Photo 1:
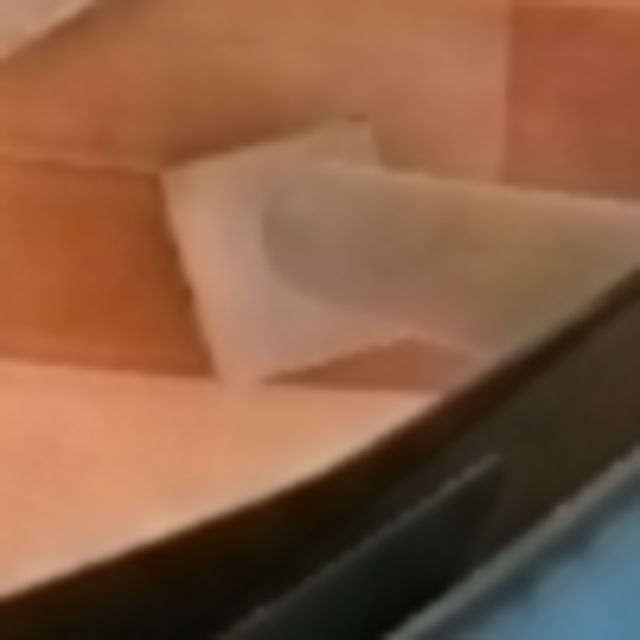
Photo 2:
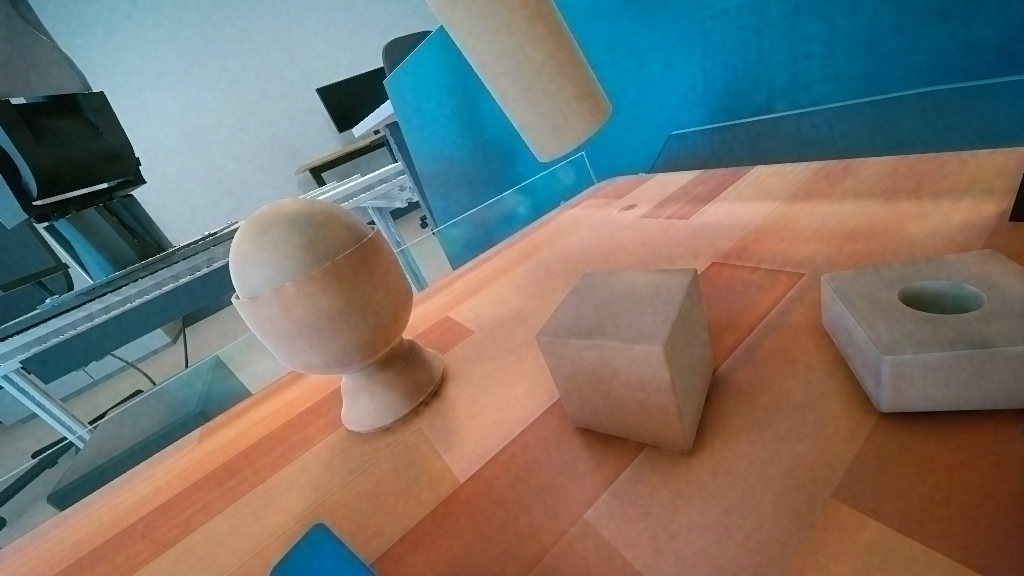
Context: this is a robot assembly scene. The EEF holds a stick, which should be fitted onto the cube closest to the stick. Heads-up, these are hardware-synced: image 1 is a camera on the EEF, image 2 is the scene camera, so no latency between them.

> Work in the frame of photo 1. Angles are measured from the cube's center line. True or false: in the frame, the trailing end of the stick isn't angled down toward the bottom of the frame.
False

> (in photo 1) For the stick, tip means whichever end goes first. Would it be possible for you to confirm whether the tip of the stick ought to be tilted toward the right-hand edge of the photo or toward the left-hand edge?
It ought to be tilted toward the right-hand edge.

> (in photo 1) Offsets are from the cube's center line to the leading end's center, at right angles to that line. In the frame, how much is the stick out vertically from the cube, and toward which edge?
2.6 mm, toward the top edge

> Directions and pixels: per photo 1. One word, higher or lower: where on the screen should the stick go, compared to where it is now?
lower

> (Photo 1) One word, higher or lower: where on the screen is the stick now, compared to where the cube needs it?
higher
